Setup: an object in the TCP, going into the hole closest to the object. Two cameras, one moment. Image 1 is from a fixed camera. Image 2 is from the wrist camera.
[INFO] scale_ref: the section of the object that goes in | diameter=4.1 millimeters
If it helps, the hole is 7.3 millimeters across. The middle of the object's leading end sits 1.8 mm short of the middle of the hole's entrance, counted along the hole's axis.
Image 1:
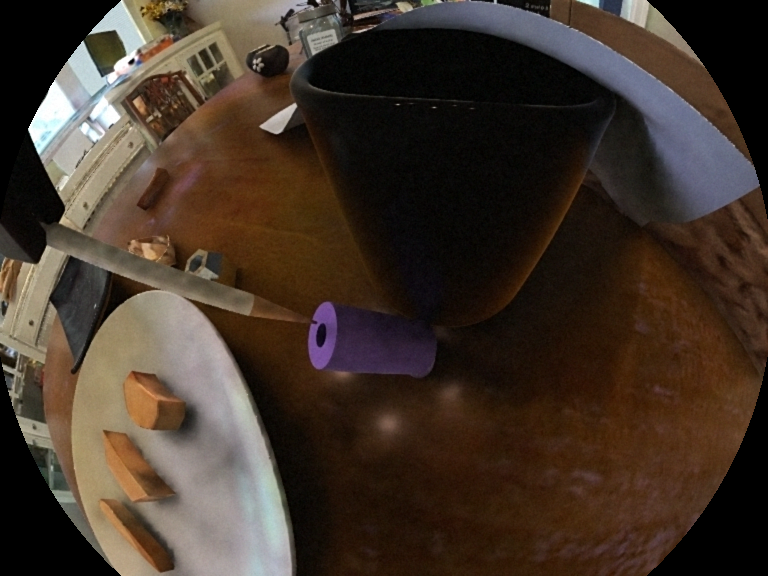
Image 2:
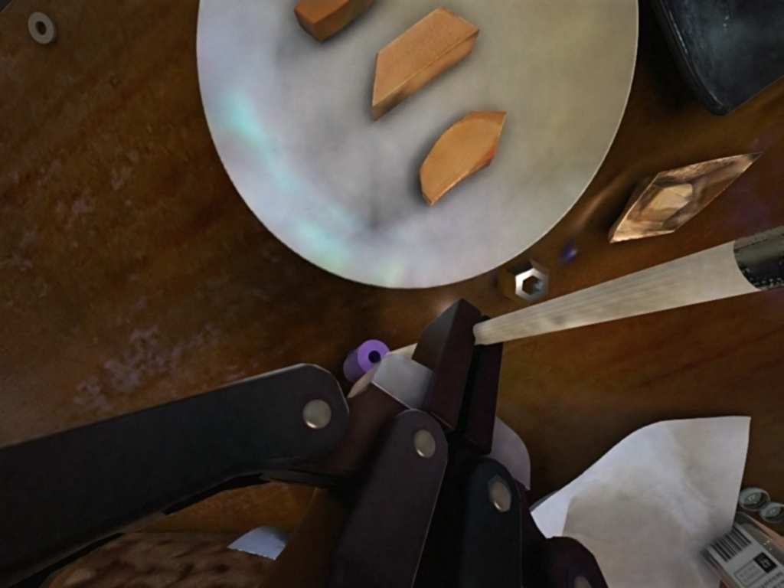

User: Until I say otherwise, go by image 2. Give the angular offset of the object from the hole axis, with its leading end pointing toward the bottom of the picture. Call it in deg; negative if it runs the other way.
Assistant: -7

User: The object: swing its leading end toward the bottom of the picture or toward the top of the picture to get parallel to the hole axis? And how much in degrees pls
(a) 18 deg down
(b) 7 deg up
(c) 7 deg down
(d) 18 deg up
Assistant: c

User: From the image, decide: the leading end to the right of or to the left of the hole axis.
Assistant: Right

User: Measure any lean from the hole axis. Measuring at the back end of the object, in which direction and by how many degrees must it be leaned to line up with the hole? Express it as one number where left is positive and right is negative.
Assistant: -3°

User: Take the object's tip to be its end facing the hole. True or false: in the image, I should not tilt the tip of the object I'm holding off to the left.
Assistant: False

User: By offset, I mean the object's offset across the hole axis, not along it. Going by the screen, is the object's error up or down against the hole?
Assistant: The error is down on the screen.

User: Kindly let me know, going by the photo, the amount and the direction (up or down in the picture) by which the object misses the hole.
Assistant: Down, 2.4 mm

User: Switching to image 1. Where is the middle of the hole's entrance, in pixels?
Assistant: [321, 335]

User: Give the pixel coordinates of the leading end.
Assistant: [316, 322]

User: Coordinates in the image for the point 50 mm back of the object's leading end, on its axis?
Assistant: [145, 270]

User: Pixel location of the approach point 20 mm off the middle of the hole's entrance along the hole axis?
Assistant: [255, 324]

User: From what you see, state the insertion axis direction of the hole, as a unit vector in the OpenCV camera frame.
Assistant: [0.79, 0.21, 0.57]

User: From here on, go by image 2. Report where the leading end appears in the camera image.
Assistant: [379, 360]

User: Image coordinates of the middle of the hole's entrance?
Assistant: [374, 356]

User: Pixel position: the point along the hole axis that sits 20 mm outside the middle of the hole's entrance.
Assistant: [385, 349]

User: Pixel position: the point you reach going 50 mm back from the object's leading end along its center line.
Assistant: [410, 352]

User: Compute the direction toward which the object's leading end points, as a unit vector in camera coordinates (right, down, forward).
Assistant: [-0.30, 0.27, 0.92]

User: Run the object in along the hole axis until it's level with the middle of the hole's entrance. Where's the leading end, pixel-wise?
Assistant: [378, 361]

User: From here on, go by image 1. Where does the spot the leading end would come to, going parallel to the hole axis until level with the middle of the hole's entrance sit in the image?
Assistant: [322, 323]
